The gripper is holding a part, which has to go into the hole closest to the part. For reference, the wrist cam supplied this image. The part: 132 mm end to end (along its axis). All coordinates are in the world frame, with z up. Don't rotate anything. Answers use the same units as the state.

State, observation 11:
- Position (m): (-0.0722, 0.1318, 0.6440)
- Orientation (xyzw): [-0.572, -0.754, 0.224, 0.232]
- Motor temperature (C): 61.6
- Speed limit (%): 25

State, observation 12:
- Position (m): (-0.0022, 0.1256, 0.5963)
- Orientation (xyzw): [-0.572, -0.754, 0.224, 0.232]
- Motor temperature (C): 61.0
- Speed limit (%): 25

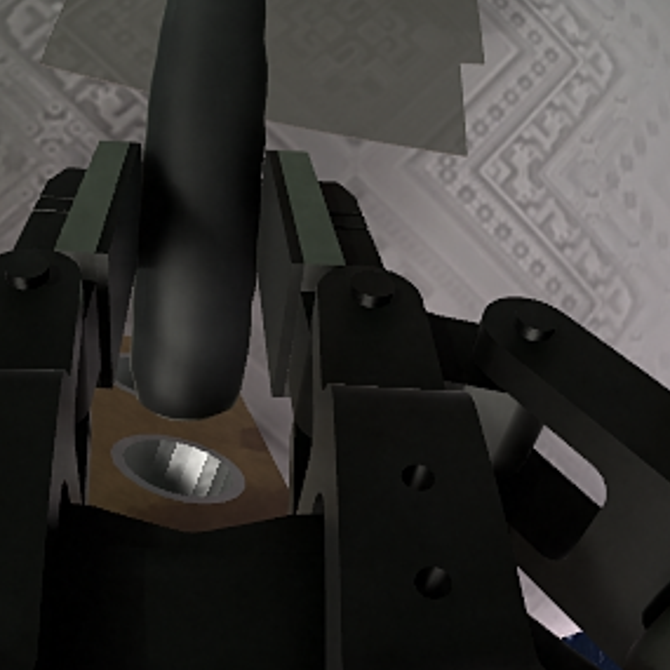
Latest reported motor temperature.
61.0 C

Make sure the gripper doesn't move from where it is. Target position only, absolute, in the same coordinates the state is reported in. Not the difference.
(-0.0022, 0.1256, 0.5963)
